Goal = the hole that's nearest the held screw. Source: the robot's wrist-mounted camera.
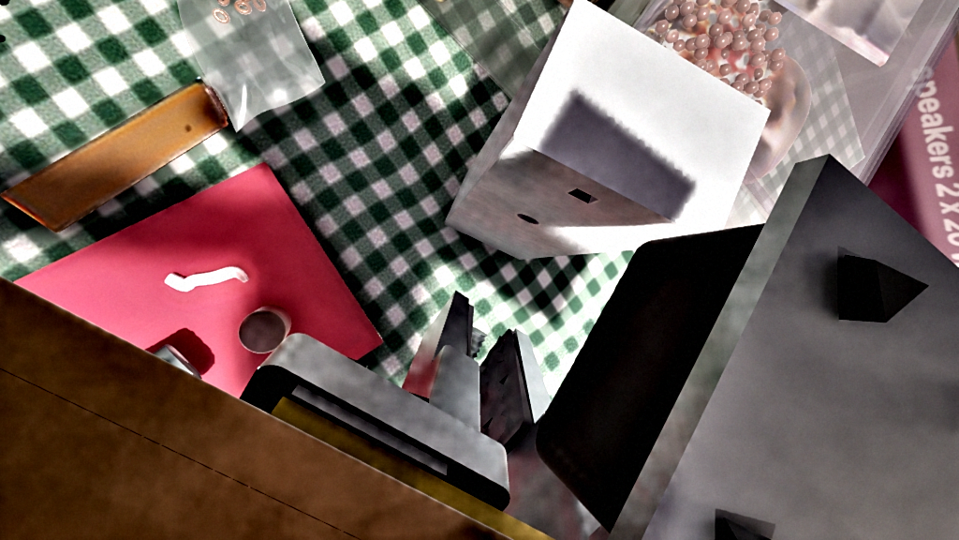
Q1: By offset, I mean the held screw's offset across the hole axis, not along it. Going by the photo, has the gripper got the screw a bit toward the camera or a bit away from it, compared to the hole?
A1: A bit toward the camera, 2.4 mm.
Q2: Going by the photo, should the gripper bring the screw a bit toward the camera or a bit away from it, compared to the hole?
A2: A bit away from the camera, 2.4 mm.
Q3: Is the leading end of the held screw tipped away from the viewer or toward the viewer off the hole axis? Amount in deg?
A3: 7 degrees toward
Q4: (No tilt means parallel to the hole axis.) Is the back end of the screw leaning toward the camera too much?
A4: No
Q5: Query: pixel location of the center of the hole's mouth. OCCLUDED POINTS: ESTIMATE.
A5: (527, 219)
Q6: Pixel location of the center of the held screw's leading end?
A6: (477, 330)
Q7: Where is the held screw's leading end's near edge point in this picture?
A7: (476, 332)
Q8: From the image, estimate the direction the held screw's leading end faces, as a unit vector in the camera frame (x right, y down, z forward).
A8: [0.45, -0.89, -0.06]
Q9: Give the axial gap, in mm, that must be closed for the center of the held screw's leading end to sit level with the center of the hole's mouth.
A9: 34.0 mm
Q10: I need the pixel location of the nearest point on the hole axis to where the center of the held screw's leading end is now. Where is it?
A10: (478, 330)
